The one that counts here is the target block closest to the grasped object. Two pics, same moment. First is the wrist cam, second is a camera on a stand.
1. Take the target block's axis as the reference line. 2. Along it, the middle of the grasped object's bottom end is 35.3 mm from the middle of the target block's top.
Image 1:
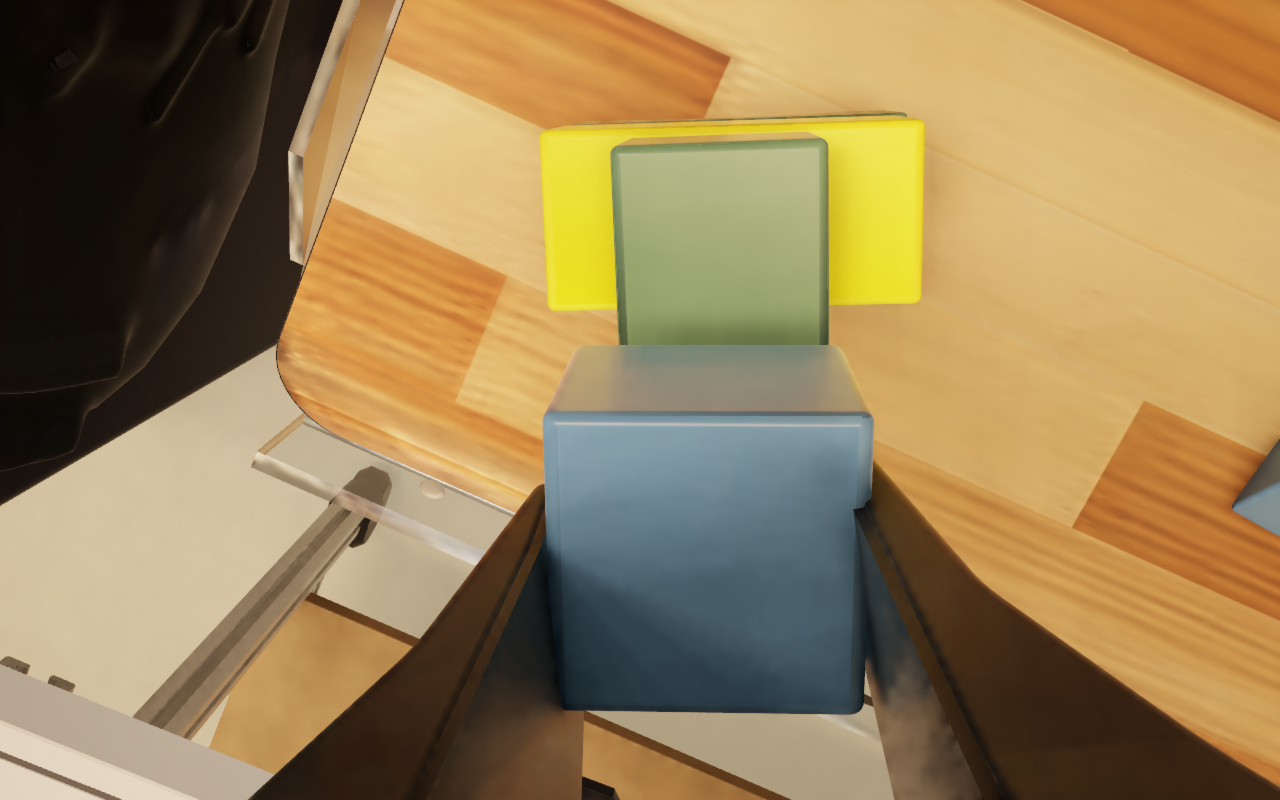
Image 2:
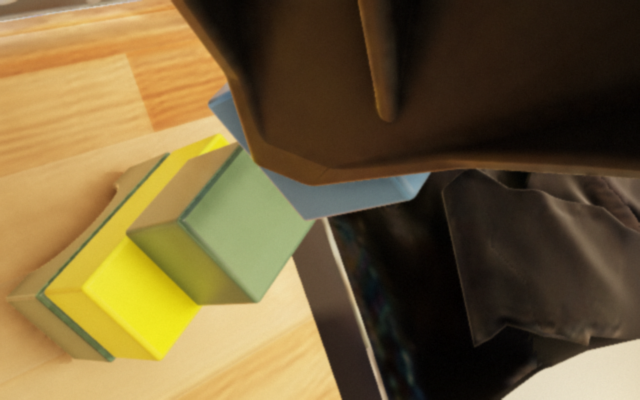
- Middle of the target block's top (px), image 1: (721,251)
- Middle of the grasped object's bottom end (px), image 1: (707,470)
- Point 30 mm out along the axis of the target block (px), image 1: (720,285)
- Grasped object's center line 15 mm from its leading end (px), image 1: (707,516)
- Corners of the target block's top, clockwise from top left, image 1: (608,145), (829,137), (830,354), (617,359)
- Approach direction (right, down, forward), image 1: [0.06, -0.24, 0.97]
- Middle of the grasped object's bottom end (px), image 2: (297,118)
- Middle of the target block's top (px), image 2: (254,219)
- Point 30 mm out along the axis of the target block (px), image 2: (335,201)
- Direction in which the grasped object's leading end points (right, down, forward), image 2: [-0.62, 0.15, 0.77]
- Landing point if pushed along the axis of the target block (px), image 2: (203,153)
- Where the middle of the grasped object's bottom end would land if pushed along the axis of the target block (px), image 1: (710,395)

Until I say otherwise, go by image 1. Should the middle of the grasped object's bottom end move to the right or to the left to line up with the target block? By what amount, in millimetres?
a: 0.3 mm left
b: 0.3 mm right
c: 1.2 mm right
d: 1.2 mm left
c

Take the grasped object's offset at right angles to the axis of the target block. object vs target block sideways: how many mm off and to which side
1.2 mm, left

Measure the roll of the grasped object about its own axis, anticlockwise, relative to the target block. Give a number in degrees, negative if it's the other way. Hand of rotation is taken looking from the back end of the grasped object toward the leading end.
-2

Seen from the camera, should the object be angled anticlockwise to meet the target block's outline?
Yes

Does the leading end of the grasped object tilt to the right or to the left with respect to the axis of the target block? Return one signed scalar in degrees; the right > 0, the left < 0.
-1

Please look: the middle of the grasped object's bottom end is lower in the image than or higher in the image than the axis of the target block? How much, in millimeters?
20.1 mm lower

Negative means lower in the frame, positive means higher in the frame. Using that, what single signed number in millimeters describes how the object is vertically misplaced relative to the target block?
-20.1 mm

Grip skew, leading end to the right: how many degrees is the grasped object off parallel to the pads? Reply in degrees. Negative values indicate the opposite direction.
0

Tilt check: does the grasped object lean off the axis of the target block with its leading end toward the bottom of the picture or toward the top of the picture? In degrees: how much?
1° up
